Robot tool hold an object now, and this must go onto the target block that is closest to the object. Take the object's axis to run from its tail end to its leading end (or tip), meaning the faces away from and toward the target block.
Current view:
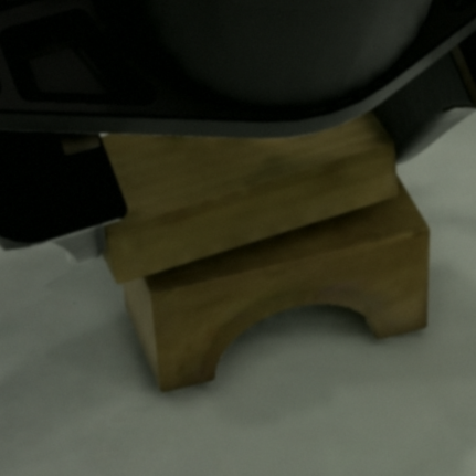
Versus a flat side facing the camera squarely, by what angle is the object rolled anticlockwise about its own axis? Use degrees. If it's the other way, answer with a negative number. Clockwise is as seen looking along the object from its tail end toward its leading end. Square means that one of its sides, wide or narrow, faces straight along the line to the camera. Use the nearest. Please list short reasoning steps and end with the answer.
Across its leading end, its midline runs from (95, 243) to (372, 156)
Square to the camera, that would run from (89, 219) to (382, 178)
So it's rolled about 14° anticlockwise
=> 14
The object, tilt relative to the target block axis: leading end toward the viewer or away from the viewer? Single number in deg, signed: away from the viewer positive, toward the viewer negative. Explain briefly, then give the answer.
If it were straight, the object would be seen about 51° from end-on
It's seen about 50° from end-on
Its tail end leans 51 - 50 = 1° toward the viewer, so its leading end points away from the viewer
=> 1
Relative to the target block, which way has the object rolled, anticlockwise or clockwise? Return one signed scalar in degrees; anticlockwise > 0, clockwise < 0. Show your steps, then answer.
Across its leading end, its midline runs from (95, 243) to (372, 156)
Matched to the target block, that would run from (93, 239) to (374, 160)
So it's rolled about 3° anticlockwise
=> 3
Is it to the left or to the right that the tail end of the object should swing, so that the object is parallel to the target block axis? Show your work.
Leading end at (236, 199)
10 mm back along its center line: (230, 161)
If it were straight, that would be at (234, 160)
The difference has a component of 3.4 px to the left
At about 5.0 px/mm, that's 3.4 / 5.0 = 0.7 mm
Its tail end leans asin(0.7 / 10) = 4° that way, so its leading end points to the right
=> Right
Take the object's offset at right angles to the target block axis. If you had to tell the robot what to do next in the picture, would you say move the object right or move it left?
I'd say move it right.
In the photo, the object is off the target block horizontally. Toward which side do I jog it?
The right side
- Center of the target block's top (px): (271, 217)
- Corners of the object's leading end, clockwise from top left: (75, 201), (346, 118), (399, 197), (117, 286)
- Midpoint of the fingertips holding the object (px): (223, 163)
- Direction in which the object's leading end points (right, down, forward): [0.05, 0.70, 0.71]
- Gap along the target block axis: 5.3 mm
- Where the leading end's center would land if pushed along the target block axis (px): (237, 219)
